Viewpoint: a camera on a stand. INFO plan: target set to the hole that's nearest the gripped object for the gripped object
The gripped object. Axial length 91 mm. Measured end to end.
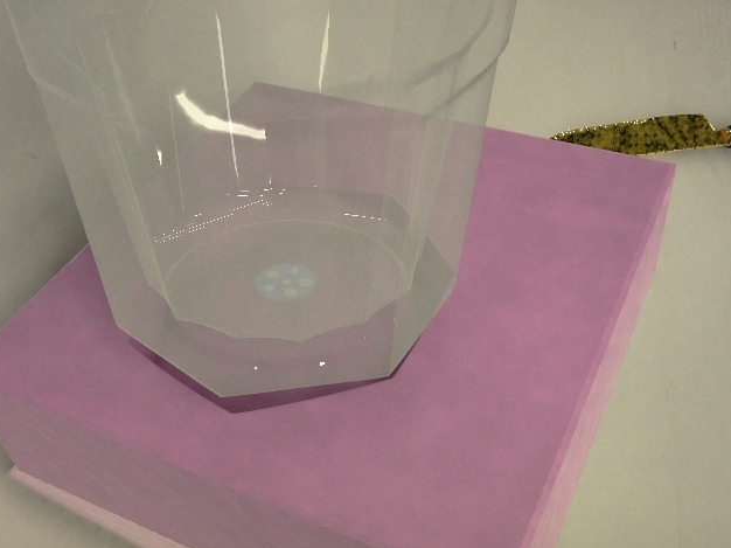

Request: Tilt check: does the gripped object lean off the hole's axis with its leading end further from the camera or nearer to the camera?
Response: nearer
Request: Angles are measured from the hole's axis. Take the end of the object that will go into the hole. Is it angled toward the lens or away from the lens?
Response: Toward the lens
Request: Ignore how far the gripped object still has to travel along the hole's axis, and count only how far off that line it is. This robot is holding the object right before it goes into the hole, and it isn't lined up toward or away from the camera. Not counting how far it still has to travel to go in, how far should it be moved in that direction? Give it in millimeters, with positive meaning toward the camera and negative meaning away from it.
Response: -9.7 mm
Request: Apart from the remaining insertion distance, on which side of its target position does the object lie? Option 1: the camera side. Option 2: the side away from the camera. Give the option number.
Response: 1
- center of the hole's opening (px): [288, 282]
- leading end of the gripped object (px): [286, 287]
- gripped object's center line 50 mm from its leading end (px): [272, 43]
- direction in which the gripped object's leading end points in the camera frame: [-0.01, 0.81, 0.58]
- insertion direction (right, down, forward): [0.09, 0.71, 0.69]
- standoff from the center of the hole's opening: 7.8 mm
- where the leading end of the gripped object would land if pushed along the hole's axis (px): [292, 314]
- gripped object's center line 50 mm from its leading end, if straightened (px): [239, 64]
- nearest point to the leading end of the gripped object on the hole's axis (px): [283, 255]
